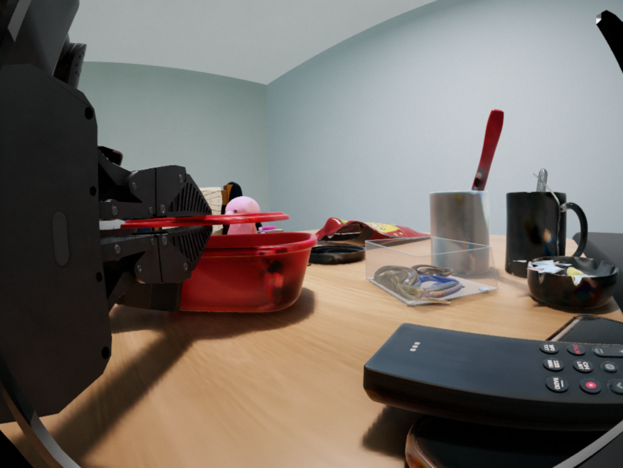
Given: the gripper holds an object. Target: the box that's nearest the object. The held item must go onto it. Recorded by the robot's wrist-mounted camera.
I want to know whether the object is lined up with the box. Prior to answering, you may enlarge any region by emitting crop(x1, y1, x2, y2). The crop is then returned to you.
crop(10, 50, 390, 430)
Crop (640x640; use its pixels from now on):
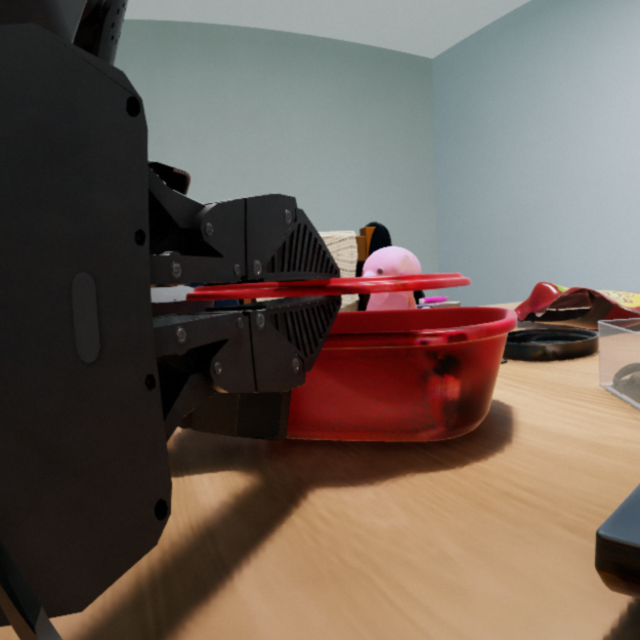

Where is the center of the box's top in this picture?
(368,319)

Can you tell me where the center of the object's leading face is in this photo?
(324,291)

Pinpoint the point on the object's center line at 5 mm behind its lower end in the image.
(324,282)

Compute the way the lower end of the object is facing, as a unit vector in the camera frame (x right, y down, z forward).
[0.03, 1.00, 0.08]

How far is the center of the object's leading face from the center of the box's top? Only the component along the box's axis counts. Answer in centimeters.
1.67 cm

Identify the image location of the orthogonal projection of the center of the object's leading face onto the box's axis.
(366,288)

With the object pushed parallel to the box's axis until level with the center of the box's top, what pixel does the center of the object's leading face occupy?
(326,322)

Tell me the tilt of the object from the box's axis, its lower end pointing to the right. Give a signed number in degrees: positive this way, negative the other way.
-1

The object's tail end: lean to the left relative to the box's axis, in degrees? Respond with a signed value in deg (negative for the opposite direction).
-1
